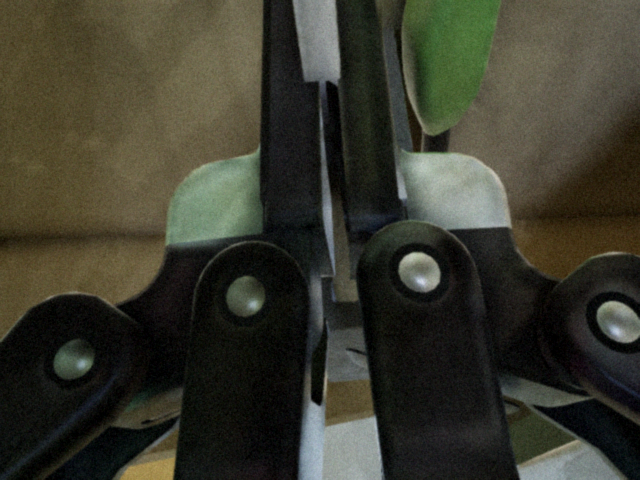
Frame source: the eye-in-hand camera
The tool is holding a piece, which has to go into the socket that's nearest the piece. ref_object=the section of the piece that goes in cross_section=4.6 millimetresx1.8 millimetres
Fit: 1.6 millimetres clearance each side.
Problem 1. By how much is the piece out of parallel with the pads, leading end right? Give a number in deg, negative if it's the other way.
0
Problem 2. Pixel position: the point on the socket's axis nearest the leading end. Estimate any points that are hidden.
(349, 283)
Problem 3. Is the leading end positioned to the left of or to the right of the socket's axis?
Left
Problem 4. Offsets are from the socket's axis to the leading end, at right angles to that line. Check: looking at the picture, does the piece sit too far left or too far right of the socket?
Too far left
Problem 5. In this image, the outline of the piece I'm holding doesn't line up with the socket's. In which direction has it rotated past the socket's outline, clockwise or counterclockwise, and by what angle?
Clockwise, 5°.
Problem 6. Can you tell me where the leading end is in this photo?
(347, 299)
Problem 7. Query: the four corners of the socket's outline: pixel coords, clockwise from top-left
(330, 279), (367, 276), (370, 298), (332, 301)
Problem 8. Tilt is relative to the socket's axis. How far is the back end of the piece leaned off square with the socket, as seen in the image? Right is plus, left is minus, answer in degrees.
2°
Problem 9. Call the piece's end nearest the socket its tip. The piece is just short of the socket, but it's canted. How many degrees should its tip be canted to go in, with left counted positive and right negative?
-2°
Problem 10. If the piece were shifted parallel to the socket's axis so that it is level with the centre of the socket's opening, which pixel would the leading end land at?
(348, 304)
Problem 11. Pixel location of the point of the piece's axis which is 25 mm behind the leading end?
(339, 223)
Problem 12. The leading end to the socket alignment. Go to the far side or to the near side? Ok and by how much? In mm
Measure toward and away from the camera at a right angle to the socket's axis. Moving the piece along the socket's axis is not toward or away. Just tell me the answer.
3.4 mm to the far side
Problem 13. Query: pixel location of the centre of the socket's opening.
(350, 288)
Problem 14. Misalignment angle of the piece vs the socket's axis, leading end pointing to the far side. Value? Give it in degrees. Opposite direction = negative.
-7
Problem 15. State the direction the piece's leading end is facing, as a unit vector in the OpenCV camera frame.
[0.09, 0.59, 0.80]
